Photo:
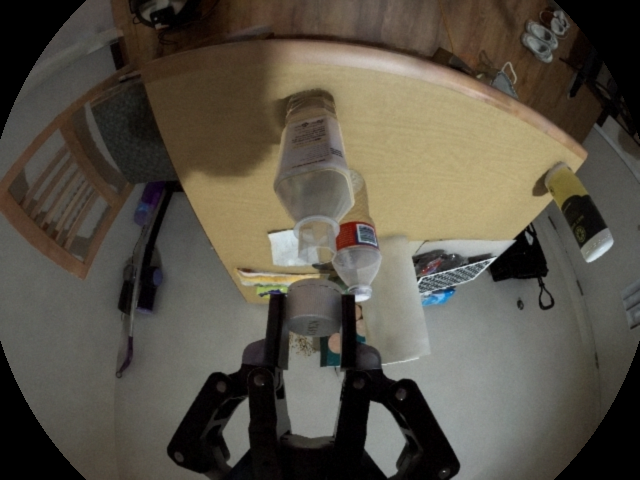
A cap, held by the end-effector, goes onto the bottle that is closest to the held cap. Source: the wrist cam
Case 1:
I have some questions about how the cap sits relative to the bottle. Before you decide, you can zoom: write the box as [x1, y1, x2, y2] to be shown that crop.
[230, 190, 420, 380]
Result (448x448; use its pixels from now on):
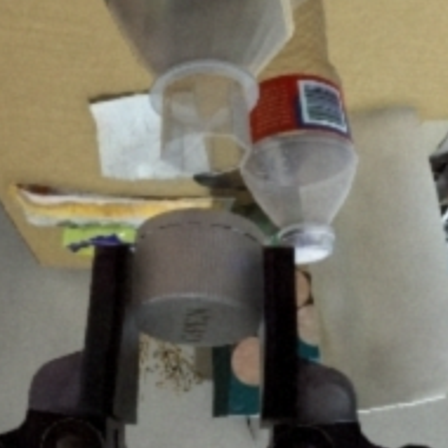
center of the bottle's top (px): [206, 155]
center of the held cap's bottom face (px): [200, 243]
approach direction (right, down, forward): [-0.03, -0.84, 0.55]
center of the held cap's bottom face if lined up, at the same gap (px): [209, 256]
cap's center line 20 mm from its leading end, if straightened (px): [202, 325]
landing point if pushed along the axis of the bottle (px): [197, 136]
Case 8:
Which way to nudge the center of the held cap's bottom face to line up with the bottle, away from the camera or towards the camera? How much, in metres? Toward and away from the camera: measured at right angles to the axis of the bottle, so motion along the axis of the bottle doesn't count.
away, 0.0103 m
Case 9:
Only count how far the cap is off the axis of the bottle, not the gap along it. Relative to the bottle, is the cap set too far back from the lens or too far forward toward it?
Too far forward toward the lens, 10.3 mm.
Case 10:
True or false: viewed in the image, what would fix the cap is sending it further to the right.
True
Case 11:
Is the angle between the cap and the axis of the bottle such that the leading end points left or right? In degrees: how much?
right, 4.0 degrees
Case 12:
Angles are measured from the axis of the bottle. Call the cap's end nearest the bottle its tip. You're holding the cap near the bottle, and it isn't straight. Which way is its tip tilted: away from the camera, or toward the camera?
away
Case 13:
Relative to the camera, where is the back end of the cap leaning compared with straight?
Toward the camera
